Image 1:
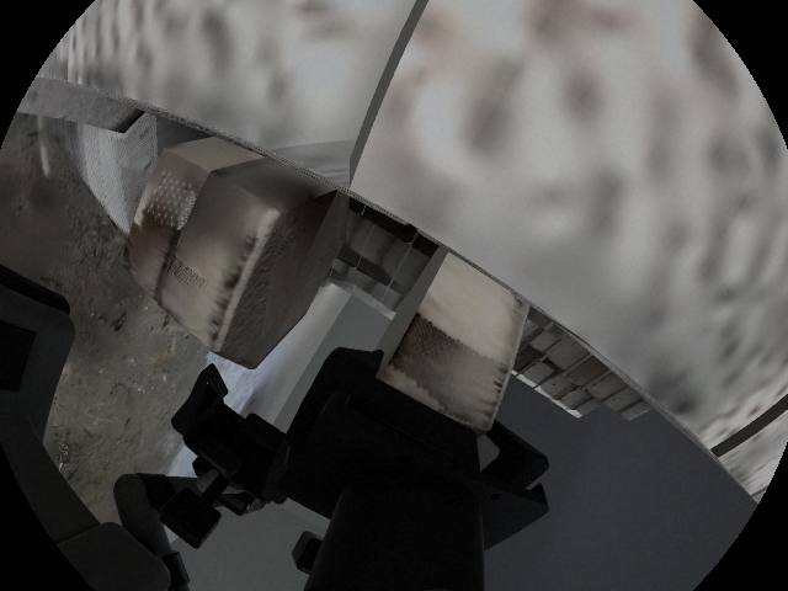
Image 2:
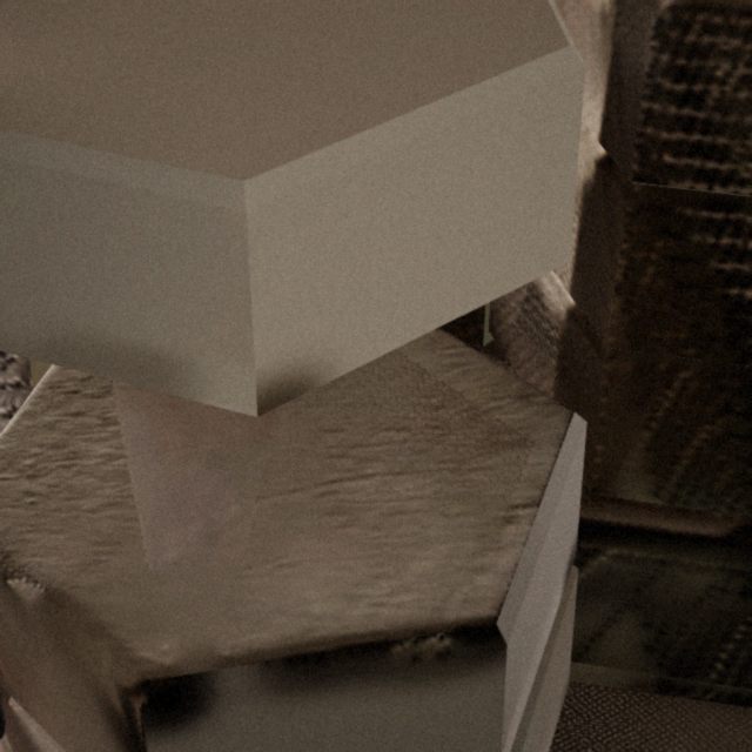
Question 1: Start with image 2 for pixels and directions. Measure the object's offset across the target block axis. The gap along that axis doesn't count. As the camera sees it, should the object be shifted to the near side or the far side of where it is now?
the near side

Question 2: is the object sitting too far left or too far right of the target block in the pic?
too far left

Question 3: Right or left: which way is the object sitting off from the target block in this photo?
left

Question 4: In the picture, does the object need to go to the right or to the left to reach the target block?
It needs to go to the right.
